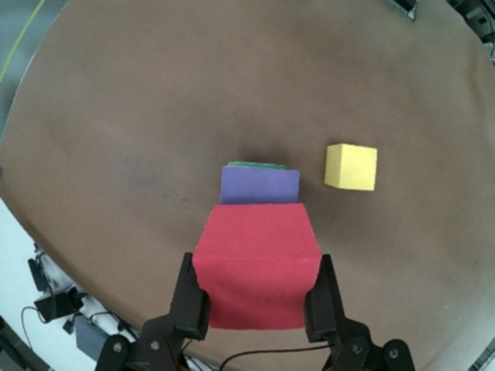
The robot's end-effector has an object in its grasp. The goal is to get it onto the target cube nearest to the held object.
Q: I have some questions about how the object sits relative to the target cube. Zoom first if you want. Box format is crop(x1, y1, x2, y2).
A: crop(140, 120, 370, 350)
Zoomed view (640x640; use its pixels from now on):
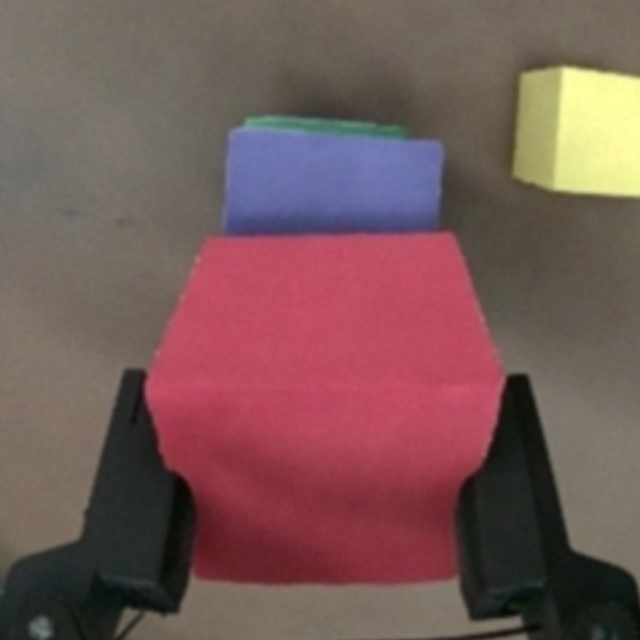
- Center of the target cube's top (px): (329, 244)
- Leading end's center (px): (330, 331)
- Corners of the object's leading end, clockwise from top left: (206, 231), (452, 230), (433, 410), (228, 409)
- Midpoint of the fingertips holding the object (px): (328, 386)
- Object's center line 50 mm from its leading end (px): (326, 475)
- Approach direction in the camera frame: [0.00, -0.11, 0.99]

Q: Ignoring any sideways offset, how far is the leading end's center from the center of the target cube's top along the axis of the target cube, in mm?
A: Can't tell exactly from nearly end-on: probably 2 to 20 mm. A side view would help.
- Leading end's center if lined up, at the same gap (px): (331, 252)

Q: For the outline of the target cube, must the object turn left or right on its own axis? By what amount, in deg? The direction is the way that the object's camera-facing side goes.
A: Right, 5 degrees

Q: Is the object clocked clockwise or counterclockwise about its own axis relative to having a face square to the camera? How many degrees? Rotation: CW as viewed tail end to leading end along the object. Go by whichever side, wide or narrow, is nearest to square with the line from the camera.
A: Counterclockwise, 2 degrees

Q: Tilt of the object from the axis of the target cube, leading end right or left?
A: Right

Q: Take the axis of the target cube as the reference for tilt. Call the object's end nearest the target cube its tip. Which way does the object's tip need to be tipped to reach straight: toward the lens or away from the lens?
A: Away from the lens, by 15°.

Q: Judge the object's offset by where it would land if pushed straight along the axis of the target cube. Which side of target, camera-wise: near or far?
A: Far.
